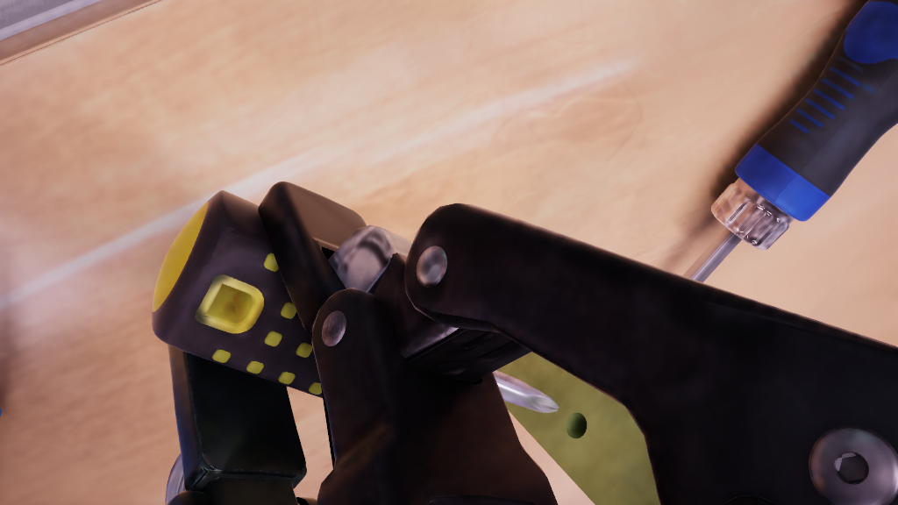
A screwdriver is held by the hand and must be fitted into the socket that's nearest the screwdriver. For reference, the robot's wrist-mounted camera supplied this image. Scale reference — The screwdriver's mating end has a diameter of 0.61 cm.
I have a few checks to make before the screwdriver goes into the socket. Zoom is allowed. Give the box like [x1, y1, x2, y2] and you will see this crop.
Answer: [490, 350, 620, 480]
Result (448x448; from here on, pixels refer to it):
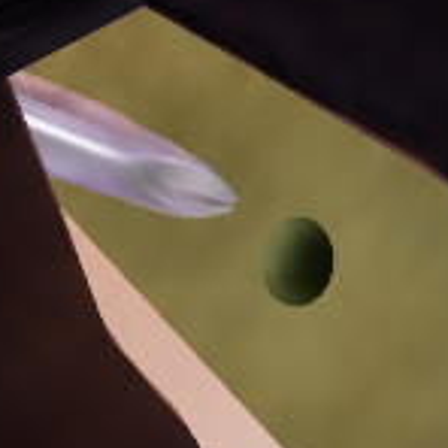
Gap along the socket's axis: 10 mm
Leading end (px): (230, 202)
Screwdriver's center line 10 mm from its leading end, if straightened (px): (143, 178)
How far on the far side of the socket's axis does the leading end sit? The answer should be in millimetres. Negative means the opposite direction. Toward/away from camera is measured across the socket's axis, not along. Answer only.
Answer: 0
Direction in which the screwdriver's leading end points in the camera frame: [0.79, 0.40, 0.45]
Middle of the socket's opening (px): (297, 261)
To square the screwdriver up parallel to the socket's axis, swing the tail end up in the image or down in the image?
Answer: Down
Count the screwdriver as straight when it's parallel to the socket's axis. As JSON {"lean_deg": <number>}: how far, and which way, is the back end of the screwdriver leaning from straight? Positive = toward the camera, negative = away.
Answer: {"lean_deg": -9}
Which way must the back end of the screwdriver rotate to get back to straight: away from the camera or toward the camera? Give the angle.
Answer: Toward the camera, 9°
